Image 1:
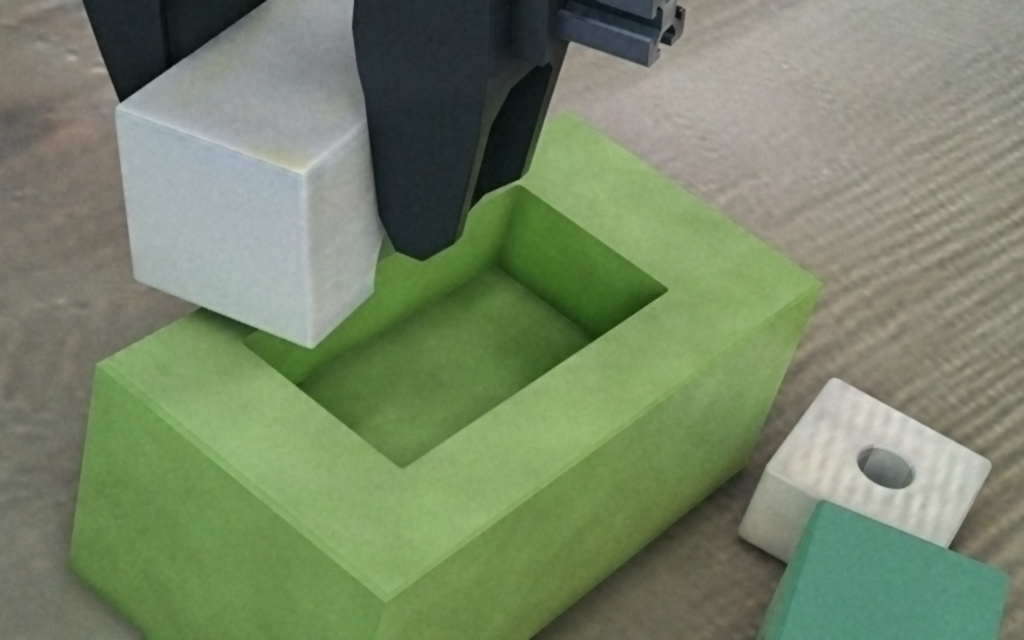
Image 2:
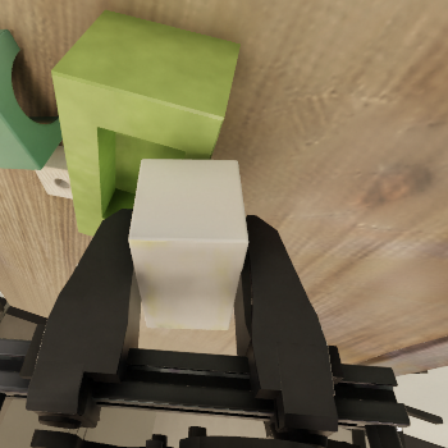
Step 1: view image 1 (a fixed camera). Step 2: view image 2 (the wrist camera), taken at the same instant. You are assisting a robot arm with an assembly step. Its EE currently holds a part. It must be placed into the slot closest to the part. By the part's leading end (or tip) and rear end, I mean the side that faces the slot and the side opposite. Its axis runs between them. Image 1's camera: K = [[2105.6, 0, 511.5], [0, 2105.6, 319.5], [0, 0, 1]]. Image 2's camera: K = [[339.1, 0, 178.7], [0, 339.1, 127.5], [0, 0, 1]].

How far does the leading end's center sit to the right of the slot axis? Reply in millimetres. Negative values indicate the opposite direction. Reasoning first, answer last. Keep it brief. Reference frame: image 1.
Leading end at (345, 209), slot at (465, 314)
Gap along the axis ≈ 6.1 mm
Pushed straight in, it lands at (338, 241)
Its miss has a component of 141.3 px left
Scale that way ≈ 6.81 px/mm
Offset = 141.3 / 6.81 = 20.7 mm
Final answer: -20.7
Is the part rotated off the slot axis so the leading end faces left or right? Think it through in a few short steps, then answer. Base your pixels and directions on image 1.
Leading end at (345, 209)
20 mm back along its center line: (341, 91)
If it were straight, that would be at (370, 99)
The difference has a component of 29.9 px left
At about 7.13 px/mm, that's 29.9 / 7.13 = 4.2 mm
Its rear end leans asin(4.2 / 20) = 12° that way, so its leading end points right
Final answer: Right
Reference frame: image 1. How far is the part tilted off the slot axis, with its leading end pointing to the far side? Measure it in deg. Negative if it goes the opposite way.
-2
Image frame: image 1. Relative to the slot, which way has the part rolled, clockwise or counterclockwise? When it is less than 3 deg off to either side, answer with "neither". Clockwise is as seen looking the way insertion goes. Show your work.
Across its leading end, its midline runs from (260, 179) to (433, 240)
Matched to the slot, that would run from (271, 171) to (423, 248)
So it's rolled about 9° counterclockwise
Final answer: Counterclockwise
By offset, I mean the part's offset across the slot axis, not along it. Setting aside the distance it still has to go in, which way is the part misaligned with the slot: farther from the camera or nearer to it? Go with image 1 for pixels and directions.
Farther
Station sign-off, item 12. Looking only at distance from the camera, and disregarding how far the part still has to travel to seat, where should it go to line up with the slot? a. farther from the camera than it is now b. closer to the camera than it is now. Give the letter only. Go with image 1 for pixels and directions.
b
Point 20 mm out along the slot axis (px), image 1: (495, 208)
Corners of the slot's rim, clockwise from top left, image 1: (238, 340), (518, 183), (670, 289), (401, 469)
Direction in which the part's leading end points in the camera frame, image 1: [-0.02, 0.80, 0.61]
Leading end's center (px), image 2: (188, 215)
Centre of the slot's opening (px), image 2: (136, 190)
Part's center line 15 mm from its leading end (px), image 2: (188, 252)
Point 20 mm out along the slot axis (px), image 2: (118, 235)
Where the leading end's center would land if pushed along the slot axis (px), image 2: (192, 201)
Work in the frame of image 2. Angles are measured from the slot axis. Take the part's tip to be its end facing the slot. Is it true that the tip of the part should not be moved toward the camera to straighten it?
No
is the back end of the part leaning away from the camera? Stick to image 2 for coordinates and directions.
no
